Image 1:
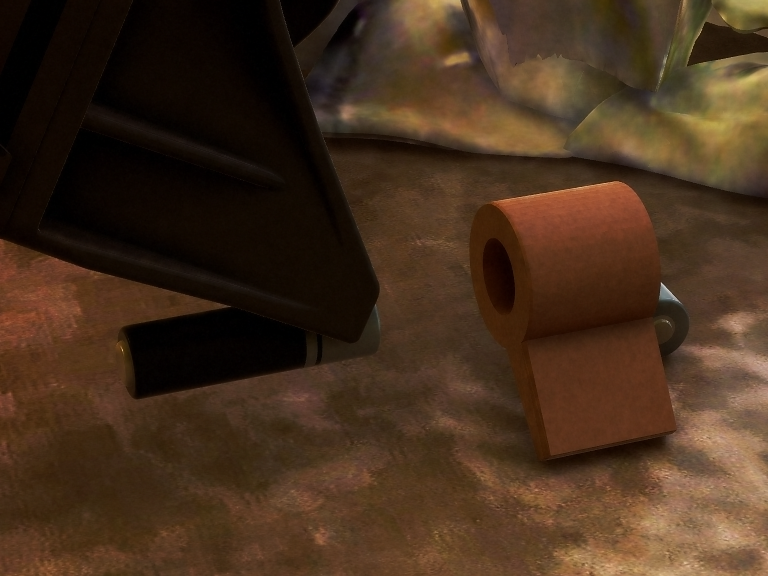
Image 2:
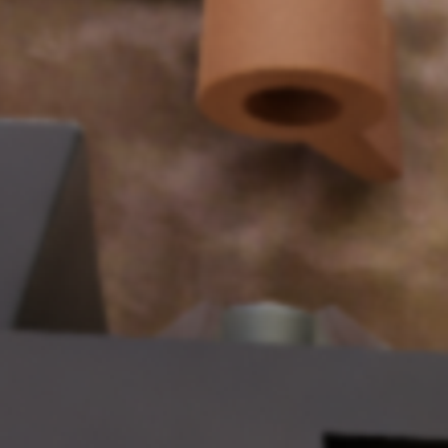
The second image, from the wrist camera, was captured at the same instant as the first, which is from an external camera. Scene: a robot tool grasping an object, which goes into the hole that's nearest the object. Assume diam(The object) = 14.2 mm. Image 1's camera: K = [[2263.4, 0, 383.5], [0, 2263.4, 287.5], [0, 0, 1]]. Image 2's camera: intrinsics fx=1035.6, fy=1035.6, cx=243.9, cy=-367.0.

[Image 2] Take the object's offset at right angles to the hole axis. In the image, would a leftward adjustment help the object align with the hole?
No
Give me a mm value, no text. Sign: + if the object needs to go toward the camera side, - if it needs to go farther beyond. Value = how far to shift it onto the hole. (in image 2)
4.7
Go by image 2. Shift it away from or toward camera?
Toward
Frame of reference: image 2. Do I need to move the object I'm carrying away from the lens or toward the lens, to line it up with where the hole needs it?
I need to move it toward the lens.
